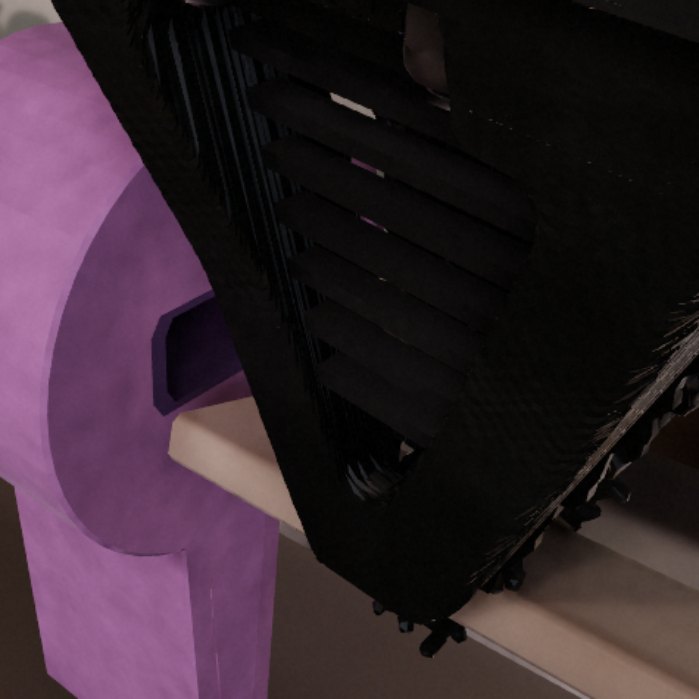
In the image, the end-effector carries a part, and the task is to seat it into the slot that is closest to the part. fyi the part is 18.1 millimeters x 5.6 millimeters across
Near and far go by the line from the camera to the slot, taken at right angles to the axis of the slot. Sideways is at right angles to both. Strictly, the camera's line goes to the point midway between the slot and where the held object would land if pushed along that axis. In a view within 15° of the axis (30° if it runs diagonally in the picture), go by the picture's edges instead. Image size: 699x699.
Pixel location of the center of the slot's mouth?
(235, 326)

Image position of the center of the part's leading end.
(227, 424)

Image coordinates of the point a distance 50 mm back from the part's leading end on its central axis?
(628, 632)

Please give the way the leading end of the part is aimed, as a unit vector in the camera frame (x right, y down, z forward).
[-0.67, -0.23, 0.70]

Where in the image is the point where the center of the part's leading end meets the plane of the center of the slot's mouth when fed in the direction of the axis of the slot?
(178, 397)

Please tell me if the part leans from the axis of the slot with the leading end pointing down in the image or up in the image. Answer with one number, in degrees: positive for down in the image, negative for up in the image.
1

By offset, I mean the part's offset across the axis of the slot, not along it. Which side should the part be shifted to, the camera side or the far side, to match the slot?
The far side, 4.1 mm.

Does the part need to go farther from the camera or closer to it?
Farther from the camera, by 4.1 mm.

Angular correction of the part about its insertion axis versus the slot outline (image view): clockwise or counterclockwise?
counterclockwise

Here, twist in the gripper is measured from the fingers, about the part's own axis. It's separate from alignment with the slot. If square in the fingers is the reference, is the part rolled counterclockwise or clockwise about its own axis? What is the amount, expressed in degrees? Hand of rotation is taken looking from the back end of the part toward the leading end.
clockwise, 16°

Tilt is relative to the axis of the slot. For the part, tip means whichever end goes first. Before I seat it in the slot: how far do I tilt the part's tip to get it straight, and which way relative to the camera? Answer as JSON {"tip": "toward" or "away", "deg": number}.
{"tip": "toward", "deg": 4}

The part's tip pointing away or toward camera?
away

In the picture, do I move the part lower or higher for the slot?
Move it higher in the picture.

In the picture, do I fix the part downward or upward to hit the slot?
Fix it upward in the picture.

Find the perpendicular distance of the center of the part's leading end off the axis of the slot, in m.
0.0115 m
